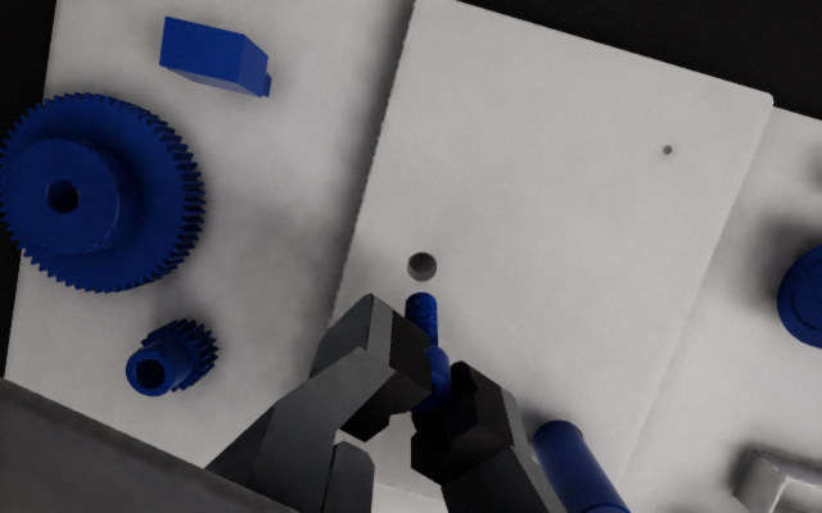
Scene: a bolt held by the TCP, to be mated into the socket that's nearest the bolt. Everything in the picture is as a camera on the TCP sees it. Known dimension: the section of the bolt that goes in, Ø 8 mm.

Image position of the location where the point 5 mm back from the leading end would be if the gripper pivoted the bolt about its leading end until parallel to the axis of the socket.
(421,309)
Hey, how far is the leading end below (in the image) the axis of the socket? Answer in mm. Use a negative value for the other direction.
6.1
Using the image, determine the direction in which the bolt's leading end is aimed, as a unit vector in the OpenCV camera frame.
[0.03, -0.52, 0.85]
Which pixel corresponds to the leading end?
(421,304)
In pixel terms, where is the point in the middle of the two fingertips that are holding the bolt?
(419,358)
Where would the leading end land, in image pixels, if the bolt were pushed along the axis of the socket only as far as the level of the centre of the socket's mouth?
(421,286)
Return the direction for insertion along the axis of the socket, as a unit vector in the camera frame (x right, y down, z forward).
[0.03, -0.15, 0.99]
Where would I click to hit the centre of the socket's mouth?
(421,266)
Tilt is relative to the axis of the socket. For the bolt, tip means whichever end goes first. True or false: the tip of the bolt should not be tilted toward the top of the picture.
True
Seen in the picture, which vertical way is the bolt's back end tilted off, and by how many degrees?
Down, 23°
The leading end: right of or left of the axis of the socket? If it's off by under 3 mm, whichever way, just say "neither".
neither
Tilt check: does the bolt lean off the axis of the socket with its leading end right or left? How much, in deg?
0°
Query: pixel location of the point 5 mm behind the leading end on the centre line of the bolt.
(420,316)
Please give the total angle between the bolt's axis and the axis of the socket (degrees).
23°
